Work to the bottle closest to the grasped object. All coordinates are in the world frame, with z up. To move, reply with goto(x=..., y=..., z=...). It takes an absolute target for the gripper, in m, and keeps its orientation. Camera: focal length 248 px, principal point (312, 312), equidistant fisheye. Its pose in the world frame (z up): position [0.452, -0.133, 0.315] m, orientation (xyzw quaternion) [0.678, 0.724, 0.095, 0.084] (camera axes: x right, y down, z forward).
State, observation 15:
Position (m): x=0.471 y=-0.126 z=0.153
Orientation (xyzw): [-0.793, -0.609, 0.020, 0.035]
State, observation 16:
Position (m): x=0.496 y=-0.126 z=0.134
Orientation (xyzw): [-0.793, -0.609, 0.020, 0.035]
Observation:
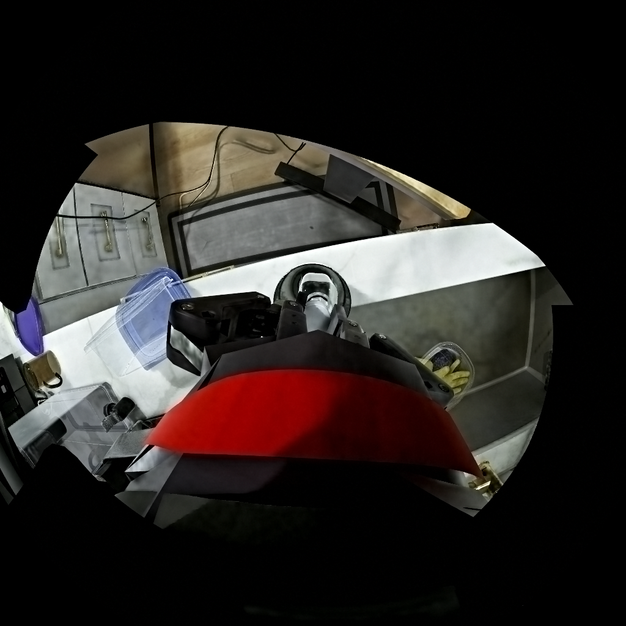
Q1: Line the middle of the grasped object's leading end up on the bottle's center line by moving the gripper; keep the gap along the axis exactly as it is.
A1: goto(x=0.493, y=-0.123, z=0.134)
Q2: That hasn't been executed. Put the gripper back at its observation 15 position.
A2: goto(x=0.471, y=-0.126, z=0.153)
